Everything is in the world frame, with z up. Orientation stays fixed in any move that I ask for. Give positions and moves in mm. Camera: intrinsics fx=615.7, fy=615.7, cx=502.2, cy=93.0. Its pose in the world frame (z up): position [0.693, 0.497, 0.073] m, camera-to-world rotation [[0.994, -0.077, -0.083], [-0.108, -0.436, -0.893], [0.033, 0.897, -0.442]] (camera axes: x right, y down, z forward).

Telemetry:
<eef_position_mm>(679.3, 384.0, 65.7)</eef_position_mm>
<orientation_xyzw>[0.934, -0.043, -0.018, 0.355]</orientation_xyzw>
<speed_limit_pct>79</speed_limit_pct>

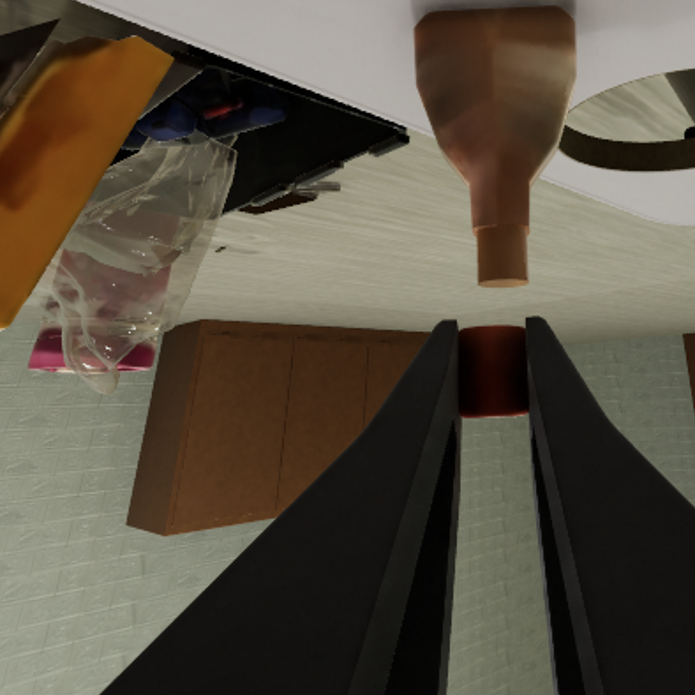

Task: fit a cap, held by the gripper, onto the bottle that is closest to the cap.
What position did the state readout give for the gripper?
(679.3, 384.0, 65.7)

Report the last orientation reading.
[0.934, -0.043, -0.018, 0.355]
